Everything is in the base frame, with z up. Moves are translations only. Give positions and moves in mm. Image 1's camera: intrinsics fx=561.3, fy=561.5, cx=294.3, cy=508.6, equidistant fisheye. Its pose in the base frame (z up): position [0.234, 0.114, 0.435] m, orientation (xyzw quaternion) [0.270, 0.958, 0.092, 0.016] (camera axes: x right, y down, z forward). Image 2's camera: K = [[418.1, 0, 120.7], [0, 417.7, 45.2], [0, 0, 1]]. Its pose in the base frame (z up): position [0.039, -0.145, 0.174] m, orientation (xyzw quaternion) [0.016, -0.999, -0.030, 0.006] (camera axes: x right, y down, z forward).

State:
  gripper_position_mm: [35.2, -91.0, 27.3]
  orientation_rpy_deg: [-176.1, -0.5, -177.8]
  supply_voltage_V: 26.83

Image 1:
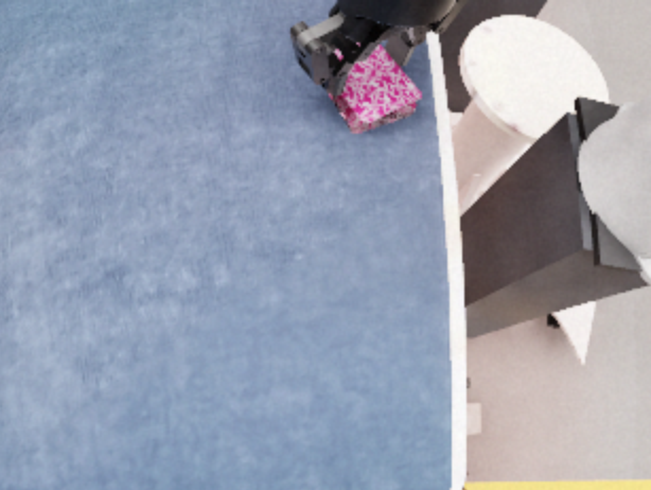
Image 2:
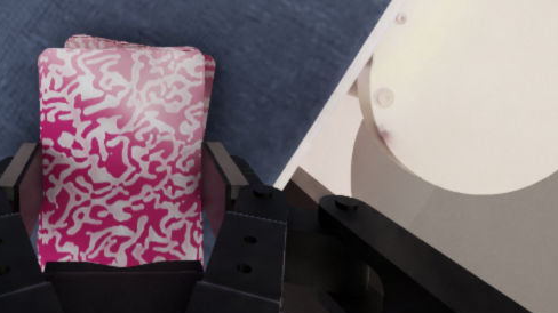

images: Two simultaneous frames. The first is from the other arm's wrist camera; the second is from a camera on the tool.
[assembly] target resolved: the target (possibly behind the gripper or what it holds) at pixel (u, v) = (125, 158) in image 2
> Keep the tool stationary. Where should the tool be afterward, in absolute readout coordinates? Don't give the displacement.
[35.2, -91.0, 27.3]

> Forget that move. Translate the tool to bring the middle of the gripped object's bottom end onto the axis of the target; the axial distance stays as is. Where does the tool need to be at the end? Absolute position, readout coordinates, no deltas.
[34.8, -91.6, 27.3]
